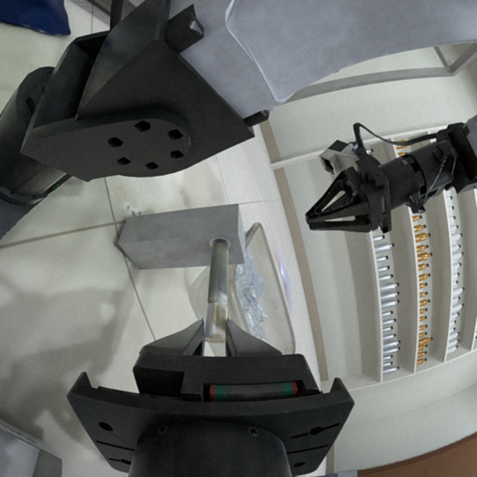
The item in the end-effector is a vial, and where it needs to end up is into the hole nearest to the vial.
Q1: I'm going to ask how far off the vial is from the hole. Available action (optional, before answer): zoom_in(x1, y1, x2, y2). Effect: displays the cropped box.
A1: zoom_in(180, 210, 280, 310)
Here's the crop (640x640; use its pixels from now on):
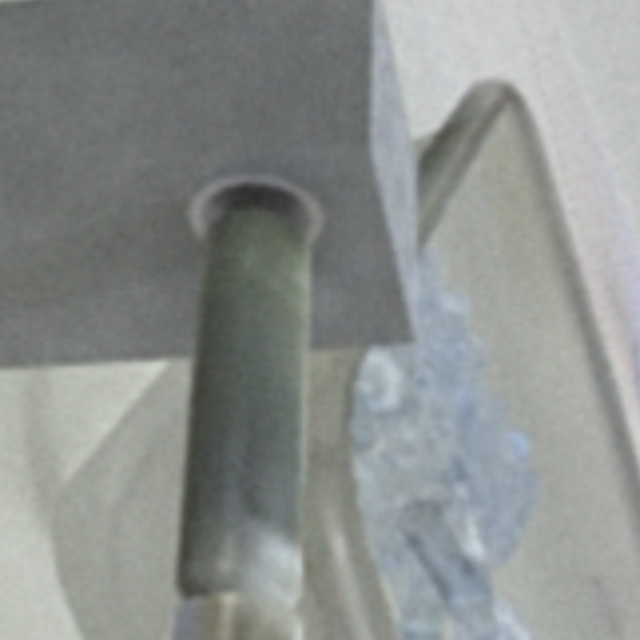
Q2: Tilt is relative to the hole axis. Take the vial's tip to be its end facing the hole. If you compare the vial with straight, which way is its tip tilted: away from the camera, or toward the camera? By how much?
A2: Away from the camera, 2 degrees
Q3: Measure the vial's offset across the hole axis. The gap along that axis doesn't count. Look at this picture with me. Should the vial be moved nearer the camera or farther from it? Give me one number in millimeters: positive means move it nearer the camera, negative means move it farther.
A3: -2.0 mm
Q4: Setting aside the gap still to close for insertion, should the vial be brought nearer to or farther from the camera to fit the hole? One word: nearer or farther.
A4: farther
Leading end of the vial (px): (256, 238)
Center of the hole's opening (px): (256, 218)
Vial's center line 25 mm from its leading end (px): (247, 394)
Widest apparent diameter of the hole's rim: 111 px
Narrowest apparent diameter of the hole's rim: 67 px
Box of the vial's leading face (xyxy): [203, 203, 309, 271]
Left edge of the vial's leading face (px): (202, 234)
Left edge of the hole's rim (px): (200, 214)
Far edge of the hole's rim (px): (253, 251)
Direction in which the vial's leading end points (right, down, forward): [0.00, -0.75, 0.66]
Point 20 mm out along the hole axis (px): (247, 339)
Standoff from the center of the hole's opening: 5.0 mm
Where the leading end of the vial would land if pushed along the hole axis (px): (258, 209)
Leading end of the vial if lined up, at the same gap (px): (254, 247)
